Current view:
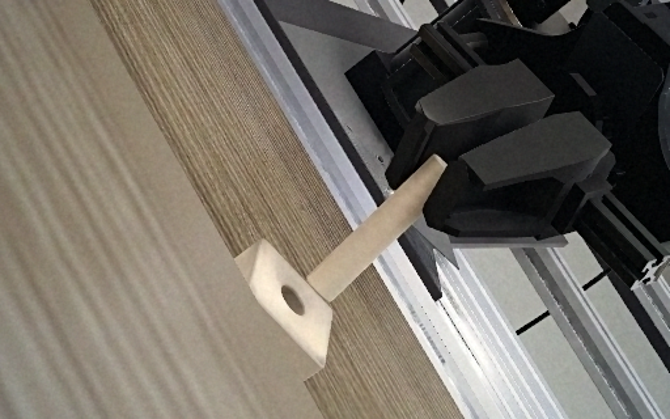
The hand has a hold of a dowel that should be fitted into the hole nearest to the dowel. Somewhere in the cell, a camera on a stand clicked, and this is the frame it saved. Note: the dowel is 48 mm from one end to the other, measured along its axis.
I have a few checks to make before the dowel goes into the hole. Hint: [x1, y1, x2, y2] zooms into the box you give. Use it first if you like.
[250, 200, 420, 370]
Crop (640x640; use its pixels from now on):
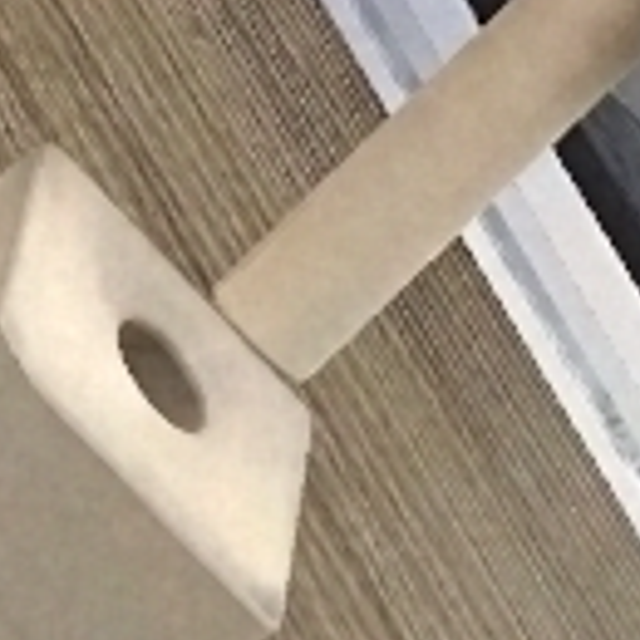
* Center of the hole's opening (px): (165, 373)
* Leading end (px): (255, 337)
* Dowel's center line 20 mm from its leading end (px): (457, 143)
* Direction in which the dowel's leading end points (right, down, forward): [-0.71, 0.69, 0.14]
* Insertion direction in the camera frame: [-0.75, 0.56, 0.36]
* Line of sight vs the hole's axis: 65.7 degrees
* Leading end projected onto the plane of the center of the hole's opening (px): (171, 398)

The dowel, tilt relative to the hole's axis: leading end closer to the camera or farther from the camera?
Closer

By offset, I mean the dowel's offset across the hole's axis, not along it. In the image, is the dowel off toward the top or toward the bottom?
Bottom

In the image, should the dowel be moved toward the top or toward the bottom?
Top

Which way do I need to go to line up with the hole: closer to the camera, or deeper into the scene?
Deeper into the scene.

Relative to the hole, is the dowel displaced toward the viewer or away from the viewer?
Toward the viewer

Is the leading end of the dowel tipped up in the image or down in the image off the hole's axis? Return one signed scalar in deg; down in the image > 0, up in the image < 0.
7.8

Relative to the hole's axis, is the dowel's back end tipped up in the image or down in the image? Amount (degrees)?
7.8 degrees up
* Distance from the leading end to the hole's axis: 2 mm
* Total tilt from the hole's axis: 14.4 degrees
